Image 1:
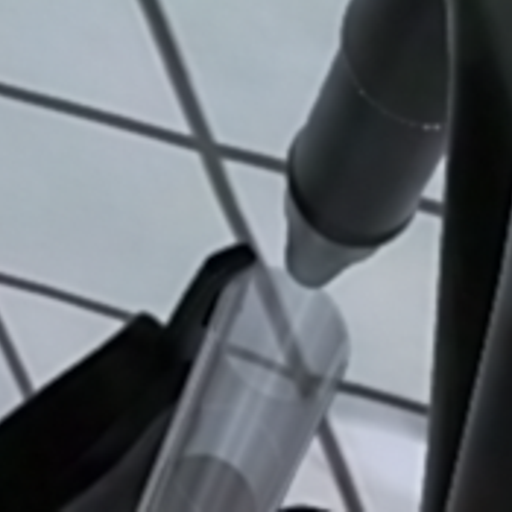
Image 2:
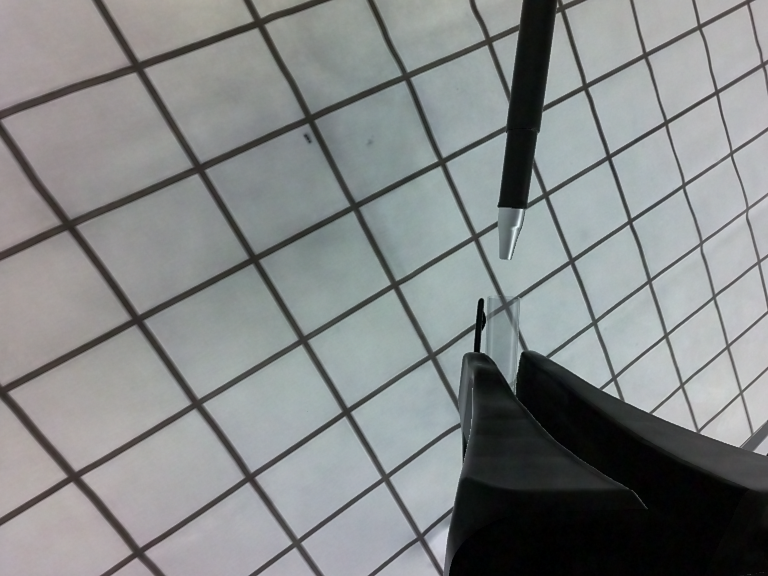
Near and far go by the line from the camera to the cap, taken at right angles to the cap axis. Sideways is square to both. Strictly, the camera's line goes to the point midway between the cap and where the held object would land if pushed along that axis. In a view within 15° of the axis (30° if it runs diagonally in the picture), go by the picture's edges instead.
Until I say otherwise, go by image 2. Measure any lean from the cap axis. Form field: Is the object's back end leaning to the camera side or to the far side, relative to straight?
The back end leans 4° to the camera side.

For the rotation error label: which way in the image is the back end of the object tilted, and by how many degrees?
Right, 5°
